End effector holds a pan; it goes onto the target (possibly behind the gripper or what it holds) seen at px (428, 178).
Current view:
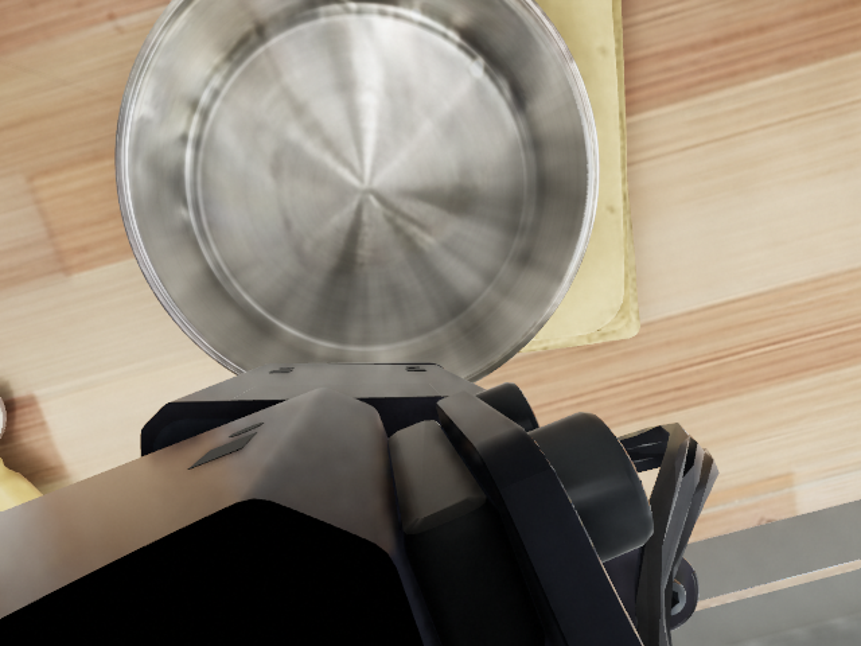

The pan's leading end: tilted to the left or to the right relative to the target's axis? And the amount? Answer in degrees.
4° left
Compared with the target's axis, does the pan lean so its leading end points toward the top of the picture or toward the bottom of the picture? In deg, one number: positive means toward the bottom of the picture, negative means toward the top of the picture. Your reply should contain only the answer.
+6
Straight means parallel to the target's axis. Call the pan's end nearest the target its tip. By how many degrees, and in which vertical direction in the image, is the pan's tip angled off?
6° down
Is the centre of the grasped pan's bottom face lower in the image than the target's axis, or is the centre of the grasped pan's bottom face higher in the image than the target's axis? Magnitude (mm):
2 mm lower
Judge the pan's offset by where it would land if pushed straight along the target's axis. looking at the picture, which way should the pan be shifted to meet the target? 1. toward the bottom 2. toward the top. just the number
2
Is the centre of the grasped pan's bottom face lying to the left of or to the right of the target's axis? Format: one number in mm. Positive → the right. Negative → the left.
-16
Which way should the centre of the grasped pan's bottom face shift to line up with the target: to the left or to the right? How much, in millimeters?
16 mm right
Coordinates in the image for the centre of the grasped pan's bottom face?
[366, 186]
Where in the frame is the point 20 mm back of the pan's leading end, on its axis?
[365, 181]
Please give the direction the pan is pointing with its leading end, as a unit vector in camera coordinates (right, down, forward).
[-0.08, -0.15, 0.99]
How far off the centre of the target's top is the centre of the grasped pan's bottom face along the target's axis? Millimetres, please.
Hard to tell from nearly end-on: about 0 to 19 mm. A side view would settle it.
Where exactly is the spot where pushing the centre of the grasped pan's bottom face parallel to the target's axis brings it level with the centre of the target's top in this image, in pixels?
[370, 184]
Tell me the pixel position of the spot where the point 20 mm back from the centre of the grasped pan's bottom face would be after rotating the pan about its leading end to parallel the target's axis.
[360, 191]
